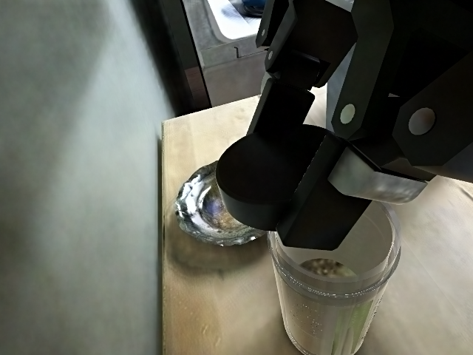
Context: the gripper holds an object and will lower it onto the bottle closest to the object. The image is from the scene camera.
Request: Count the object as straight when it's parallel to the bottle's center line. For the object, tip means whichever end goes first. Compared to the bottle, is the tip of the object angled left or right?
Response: Right.

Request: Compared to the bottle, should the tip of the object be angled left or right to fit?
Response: Left.

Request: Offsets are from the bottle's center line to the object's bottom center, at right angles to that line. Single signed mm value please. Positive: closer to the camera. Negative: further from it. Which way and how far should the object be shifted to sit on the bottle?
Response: 15.1

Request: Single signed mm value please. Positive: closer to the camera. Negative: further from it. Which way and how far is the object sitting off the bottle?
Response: -15.1

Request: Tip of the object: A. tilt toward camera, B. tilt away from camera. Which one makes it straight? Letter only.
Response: B

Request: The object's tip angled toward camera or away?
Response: toward

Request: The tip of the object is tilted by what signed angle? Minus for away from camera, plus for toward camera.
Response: +6°

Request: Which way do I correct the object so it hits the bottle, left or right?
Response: right

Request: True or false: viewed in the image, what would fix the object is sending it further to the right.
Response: True

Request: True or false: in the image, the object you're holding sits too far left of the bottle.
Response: True
